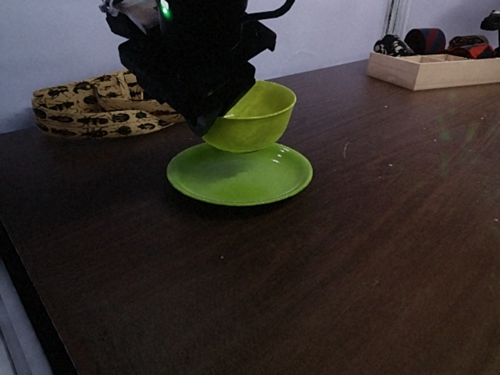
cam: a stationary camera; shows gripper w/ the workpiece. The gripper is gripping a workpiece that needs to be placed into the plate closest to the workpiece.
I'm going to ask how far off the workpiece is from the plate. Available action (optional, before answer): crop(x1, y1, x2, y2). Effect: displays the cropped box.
crop(120, 70, 340, 290)
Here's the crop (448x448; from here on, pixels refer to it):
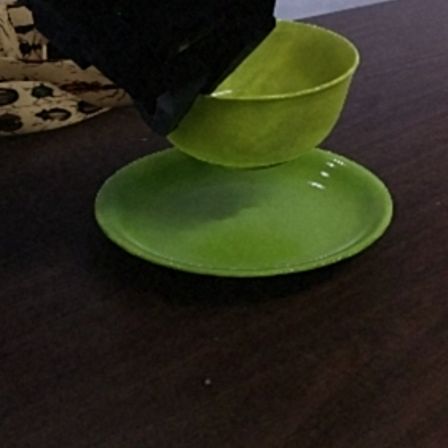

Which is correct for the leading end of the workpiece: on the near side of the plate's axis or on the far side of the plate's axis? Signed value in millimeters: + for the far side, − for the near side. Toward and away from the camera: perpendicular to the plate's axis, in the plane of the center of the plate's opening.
+24

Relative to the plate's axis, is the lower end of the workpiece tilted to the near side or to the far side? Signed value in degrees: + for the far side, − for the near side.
+4.7

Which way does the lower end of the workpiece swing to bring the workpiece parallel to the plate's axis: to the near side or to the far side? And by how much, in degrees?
Near side, 4.7°
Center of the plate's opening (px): [244, 194]
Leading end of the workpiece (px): [247, 145]
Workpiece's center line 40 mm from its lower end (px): [246, 73]
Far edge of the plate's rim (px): [244, 142]
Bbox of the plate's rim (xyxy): [104, 142, 382, 268]
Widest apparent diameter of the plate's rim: 278 px
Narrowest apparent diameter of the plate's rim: 126 px
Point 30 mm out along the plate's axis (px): [244, 140]
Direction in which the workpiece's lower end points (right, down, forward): [0.00, 0.82, 0.57]
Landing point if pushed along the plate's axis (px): [247, 175]
